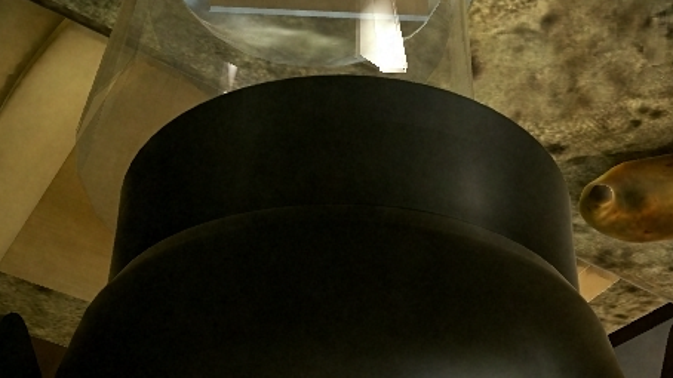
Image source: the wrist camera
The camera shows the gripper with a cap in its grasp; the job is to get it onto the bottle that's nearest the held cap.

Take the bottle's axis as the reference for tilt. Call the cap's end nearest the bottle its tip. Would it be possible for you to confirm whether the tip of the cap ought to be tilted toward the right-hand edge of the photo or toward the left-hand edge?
It ought to be tilted toward the right-hand edge.
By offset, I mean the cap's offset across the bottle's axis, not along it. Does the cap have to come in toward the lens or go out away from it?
in
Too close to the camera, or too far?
Too far.
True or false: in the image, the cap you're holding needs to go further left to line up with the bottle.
True
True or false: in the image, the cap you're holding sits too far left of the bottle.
False
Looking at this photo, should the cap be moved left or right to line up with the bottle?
It should be moved left.
